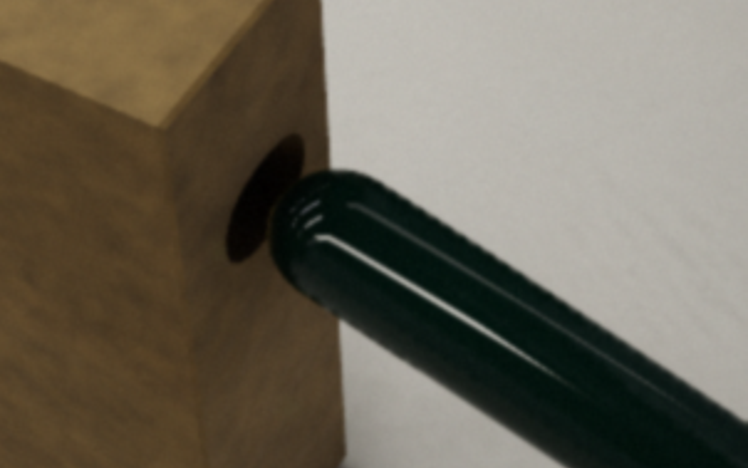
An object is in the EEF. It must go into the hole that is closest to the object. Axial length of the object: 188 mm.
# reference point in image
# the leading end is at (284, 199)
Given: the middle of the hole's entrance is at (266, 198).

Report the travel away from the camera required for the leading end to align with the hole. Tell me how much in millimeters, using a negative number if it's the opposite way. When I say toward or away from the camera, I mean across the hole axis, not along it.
0
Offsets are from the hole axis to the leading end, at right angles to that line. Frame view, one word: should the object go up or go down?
down
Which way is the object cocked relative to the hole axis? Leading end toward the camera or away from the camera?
Toward
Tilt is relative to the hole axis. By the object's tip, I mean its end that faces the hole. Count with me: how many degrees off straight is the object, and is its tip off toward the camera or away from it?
4 degrees, toward the camera.
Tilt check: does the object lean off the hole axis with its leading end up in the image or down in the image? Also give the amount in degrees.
10 degrees up
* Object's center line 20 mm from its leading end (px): (458, 314)
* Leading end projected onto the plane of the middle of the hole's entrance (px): (269, 192)
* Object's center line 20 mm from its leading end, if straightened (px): (472, 280)
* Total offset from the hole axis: 1 mm
